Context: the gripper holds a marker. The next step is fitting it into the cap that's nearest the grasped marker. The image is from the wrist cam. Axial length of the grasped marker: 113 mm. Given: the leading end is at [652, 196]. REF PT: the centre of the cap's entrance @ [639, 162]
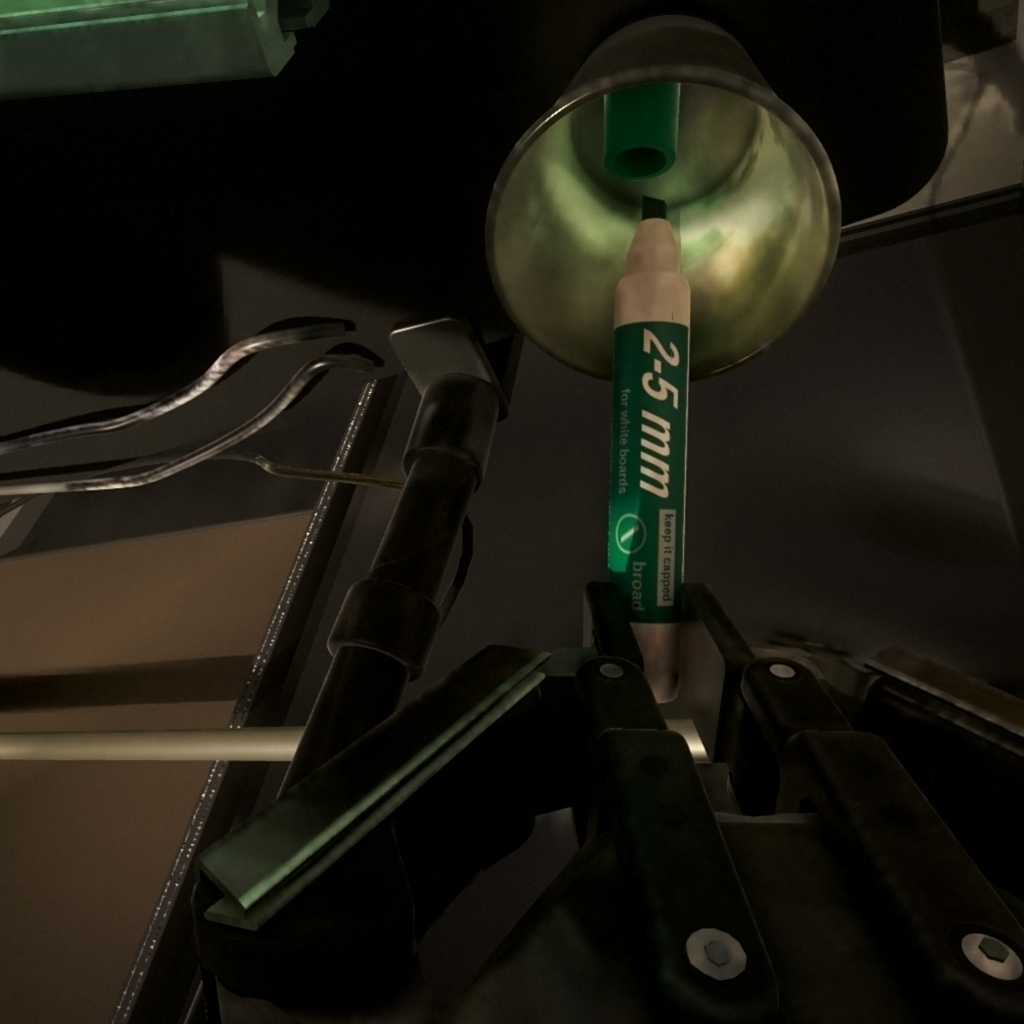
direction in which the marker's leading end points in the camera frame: [0.03, -1.00, 0.01]

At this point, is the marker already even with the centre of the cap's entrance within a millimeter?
no
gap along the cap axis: 9 mm
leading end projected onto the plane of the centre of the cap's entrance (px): [652, 159]
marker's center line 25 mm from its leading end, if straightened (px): [651, 303]
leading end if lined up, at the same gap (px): [639, 199]

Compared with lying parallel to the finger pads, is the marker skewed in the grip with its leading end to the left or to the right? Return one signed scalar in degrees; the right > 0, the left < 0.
0.5

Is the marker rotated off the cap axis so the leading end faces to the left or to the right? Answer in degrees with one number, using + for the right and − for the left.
0.9

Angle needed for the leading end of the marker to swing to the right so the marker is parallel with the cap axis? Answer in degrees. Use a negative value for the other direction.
-0.9

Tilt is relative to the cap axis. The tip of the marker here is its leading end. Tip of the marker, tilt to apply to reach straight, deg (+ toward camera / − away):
-3.6°

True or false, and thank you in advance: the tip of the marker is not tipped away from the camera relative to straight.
True
